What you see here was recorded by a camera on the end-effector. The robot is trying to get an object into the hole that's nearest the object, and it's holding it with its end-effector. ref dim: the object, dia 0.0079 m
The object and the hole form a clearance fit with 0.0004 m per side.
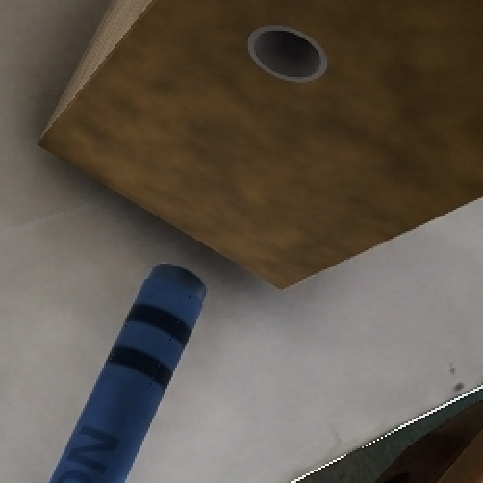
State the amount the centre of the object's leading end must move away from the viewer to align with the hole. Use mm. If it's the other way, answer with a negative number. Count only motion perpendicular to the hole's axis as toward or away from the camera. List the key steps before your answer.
Leading end at [180, 277], hole at [286, 54]
Gap along the axis ≈ 31.5 mm
Pushed straight in, it lands at [272, 74]
Its miss has a component of 24.4 px away from the viewer
Scale that way ≈ 4.69 px/mm
Offset = 24.4 / 4.69 = 5.2 mm
Answer: -5.2
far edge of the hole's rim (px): [278, 73]
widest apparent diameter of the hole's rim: 70 px
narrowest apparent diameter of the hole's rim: 43 px
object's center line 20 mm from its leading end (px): [114, 422]
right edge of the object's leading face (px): [208, 290]
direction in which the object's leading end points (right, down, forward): [0.42, -0.86, 0.30]
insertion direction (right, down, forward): [0.41, -0.86, 0.30]
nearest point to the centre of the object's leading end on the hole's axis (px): [192, 263]
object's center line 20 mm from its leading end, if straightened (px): [115, 422]
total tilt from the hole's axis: 0°
